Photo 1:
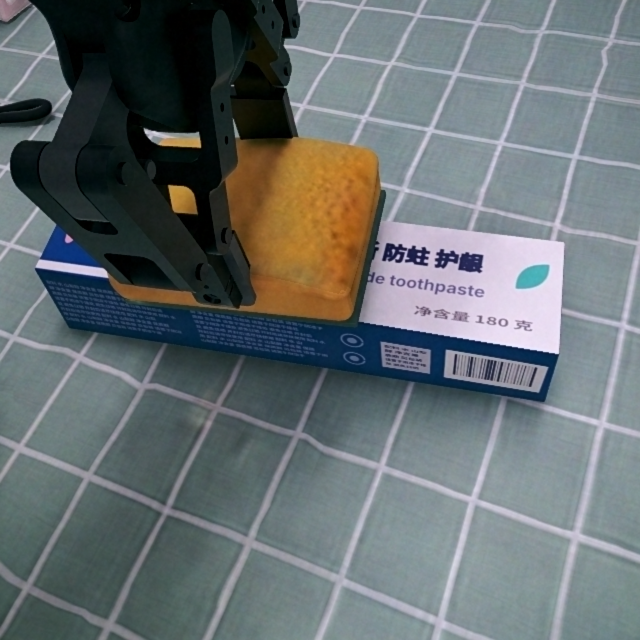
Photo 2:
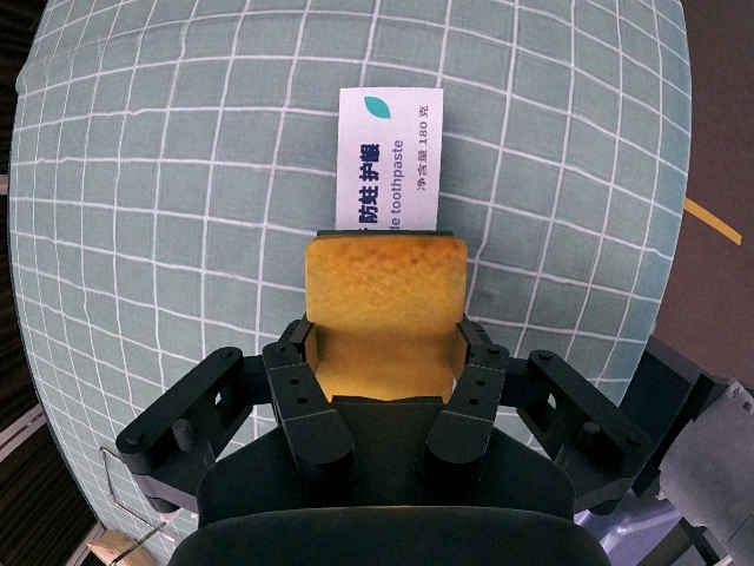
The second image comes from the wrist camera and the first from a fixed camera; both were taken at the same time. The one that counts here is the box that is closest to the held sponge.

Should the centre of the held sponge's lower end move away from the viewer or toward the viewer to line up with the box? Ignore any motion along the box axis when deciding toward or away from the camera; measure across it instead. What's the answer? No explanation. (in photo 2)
toward
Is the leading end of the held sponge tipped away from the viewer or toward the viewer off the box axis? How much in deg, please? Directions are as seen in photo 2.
toward, 3 degrees
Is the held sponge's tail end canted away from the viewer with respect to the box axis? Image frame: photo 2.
yes
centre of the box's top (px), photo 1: (283, 256)
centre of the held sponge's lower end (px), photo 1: (257, 249)
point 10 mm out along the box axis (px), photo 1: (279, 242)
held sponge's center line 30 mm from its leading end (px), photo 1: (237, 201)
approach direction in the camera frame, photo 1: [0.13, 0.51, 0.85]
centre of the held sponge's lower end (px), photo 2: (384, 323)
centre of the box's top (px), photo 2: (383, 301)
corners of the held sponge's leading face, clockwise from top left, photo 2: (316, 230), (451, 229), (439, 396), (328, 396)
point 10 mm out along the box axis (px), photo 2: (383, 307)
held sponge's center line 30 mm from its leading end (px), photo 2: (384, 351)
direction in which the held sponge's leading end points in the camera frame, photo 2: [0.02, -0.30, 0.95]
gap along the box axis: 4 mm
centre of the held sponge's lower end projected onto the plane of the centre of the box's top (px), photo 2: (384, 320)
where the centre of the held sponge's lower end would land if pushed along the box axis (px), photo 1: (259, 255)
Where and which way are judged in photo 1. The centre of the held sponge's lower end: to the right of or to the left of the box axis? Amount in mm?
left, 9 mm
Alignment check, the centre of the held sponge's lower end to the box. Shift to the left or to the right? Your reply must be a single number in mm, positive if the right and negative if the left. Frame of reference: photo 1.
9
